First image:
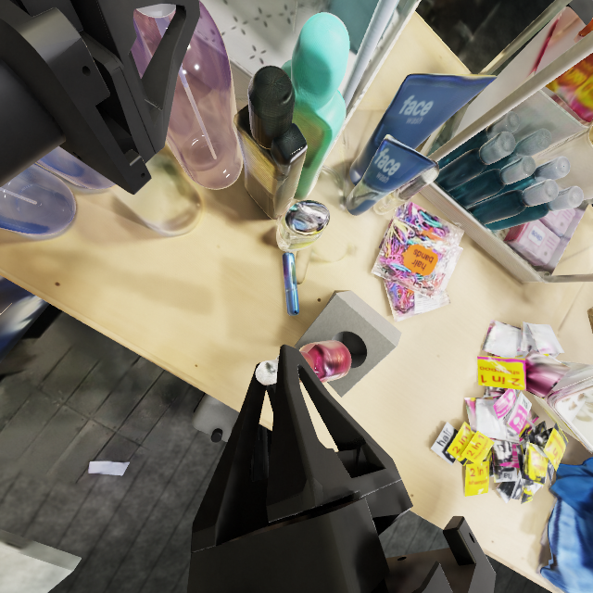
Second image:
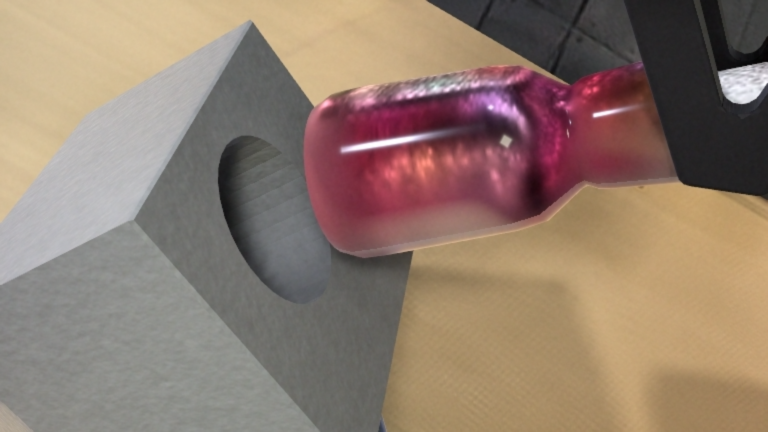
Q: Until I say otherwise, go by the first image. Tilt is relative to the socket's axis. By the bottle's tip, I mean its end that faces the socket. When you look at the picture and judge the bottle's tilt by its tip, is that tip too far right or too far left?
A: The tip is too far right.

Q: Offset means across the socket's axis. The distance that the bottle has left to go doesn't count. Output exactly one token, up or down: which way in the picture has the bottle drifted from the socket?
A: down

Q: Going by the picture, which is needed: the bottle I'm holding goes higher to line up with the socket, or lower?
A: higher

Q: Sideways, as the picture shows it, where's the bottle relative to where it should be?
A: Too far left

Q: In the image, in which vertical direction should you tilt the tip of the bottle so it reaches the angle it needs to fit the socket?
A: Up

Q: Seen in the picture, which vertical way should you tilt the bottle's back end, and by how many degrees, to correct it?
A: Down, 11.2°

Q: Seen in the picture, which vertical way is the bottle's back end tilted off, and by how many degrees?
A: Up, 11.2°
